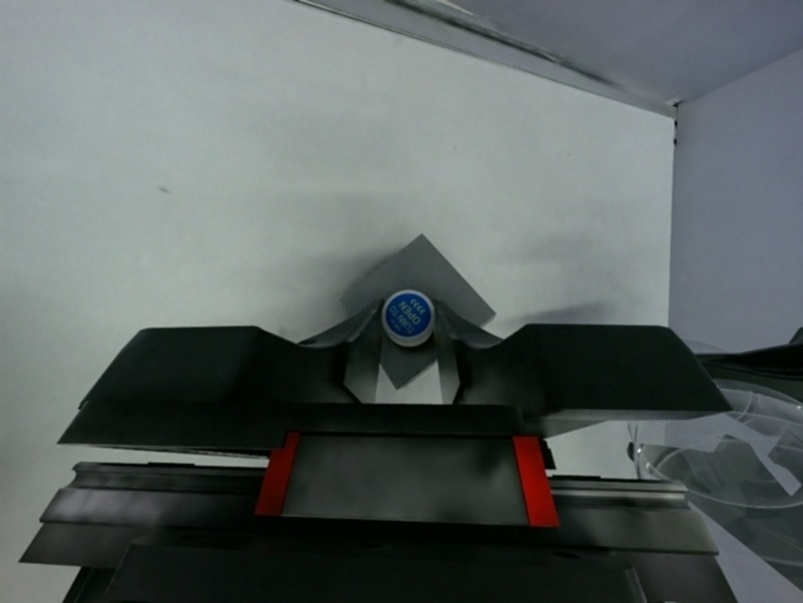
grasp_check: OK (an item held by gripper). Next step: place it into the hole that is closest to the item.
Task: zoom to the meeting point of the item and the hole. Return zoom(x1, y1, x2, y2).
zoom(350, 290, 450, 390)
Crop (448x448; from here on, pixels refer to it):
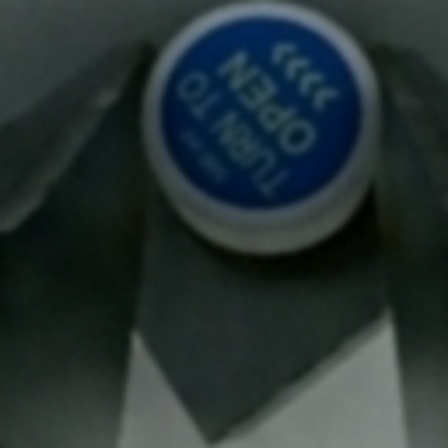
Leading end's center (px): (265, 142)
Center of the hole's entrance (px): (284, 149)
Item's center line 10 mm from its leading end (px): (262, 122)
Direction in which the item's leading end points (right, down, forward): [0.07, 0.33, 0.94]
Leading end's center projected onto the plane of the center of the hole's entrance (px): (293, 163)
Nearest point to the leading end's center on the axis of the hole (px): (256, 126)
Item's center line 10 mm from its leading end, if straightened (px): (248, 129)
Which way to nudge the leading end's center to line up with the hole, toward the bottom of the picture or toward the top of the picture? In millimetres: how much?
2.3 mm up
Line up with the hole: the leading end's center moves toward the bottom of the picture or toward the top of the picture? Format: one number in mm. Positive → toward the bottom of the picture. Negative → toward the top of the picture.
-2.3
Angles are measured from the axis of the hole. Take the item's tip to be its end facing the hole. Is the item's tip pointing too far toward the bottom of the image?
Yes
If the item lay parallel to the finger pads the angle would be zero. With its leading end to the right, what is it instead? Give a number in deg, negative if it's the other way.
1
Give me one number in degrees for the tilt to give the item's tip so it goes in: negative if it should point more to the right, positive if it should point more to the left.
-11°
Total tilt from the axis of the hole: 12°
